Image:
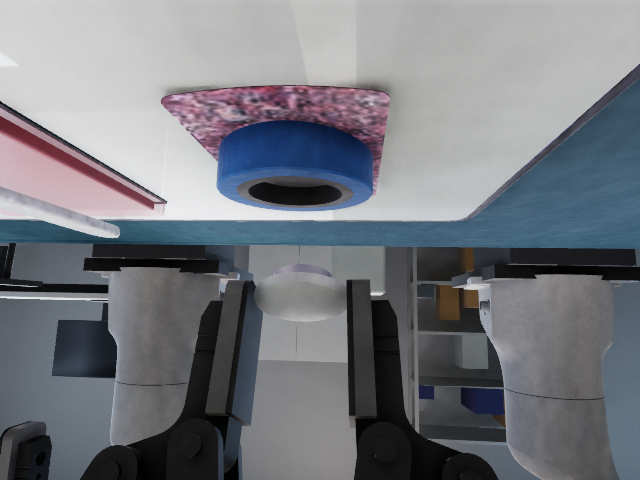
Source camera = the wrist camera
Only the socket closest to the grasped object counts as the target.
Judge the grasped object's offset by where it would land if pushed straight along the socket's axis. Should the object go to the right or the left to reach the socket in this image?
The left

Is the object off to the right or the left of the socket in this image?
The right

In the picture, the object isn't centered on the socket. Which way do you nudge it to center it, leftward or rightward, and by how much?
Leftward, 3.2 mm

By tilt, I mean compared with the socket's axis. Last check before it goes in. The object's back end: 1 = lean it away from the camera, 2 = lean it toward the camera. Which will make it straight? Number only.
1

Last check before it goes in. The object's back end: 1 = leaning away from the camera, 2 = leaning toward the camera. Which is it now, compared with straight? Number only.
2
